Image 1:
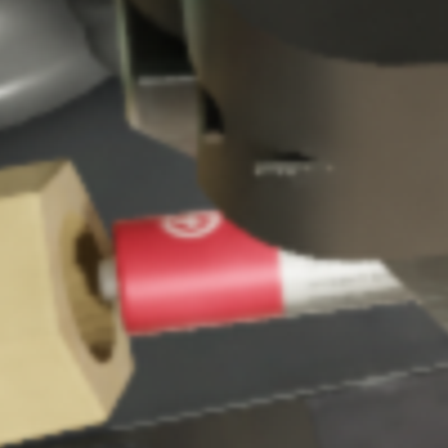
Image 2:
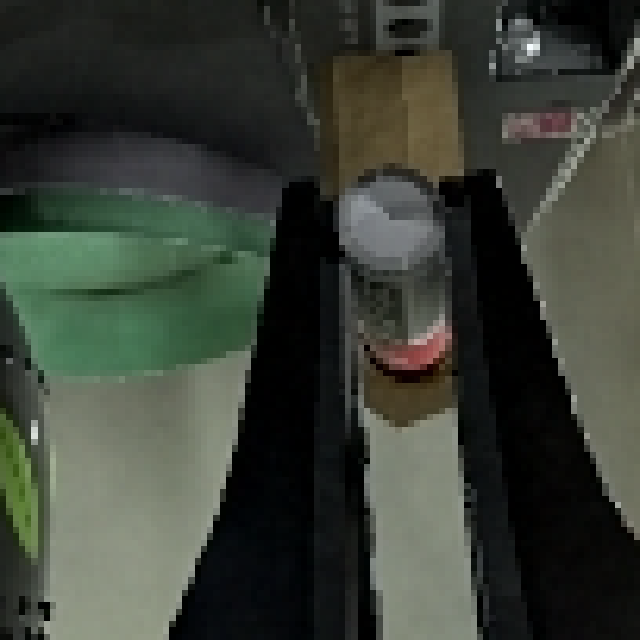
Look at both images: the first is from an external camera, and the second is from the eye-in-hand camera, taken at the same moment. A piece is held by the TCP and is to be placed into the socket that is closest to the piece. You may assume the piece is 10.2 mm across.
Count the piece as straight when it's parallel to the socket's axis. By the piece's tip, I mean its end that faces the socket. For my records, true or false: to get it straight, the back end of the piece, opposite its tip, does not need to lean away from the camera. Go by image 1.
True

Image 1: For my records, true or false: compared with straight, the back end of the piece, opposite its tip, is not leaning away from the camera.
False

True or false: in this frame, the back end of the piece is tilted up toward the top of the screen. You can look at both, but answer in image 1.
False

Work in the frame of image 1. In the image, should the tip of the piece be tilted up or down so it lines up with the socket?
down
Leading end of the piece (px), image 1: (100, 281)
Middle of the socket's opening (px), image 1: (88, 286)
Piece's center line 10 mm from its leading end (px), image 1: (229, 266)
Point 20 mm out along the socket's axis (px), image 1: (336, 237)
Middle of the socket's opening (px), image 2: (412, 334)
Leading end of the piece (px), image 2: (407, 331)
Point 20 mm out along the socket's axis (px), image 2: (414, 334)
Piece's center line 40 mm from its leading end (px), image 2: (393, 232)
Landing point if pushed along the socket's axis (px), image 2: (407, 331)
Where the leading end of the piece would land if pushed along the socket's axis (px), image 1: (89, 283)
